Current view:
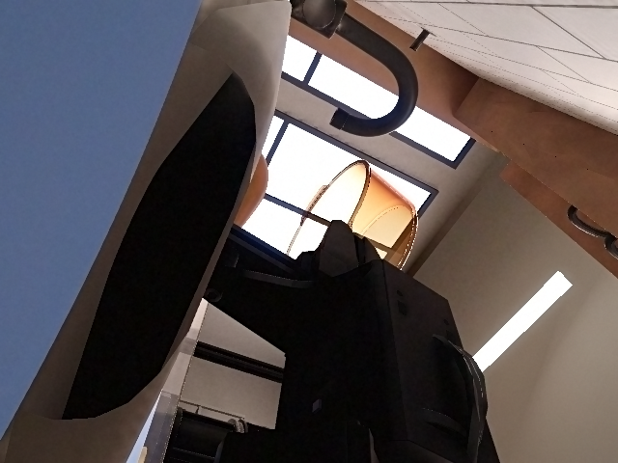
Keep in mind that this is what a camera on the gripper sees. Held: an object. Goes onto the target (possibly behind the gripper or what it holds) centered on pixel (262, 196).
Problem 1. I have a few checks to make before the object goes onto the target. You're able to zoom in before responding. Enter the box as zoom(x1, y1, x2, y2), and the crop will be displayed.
zoom(220, 130, 440, 350)
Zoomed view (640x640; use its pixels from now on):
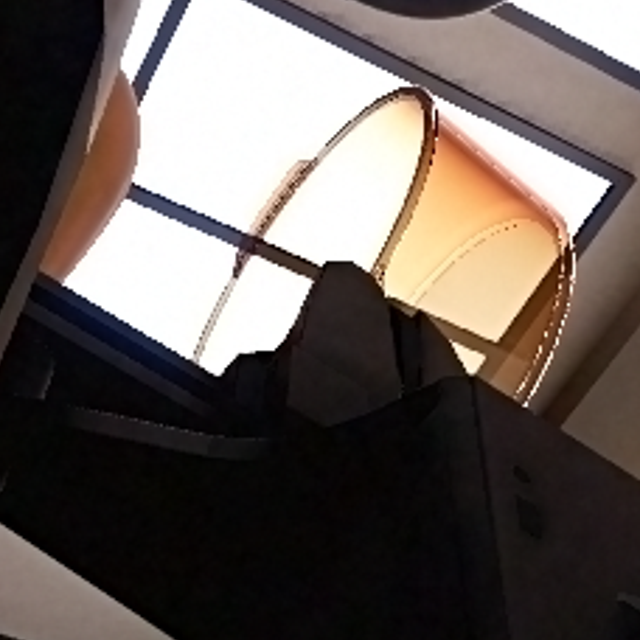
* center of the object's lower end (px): (291, 270)
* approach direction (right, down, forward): [-0.89, -0.38, -0.25]
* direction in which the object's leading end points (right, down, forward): [-0.82, -0.51, -0.25]
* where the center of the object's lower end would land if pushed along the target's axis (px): (128, 199)
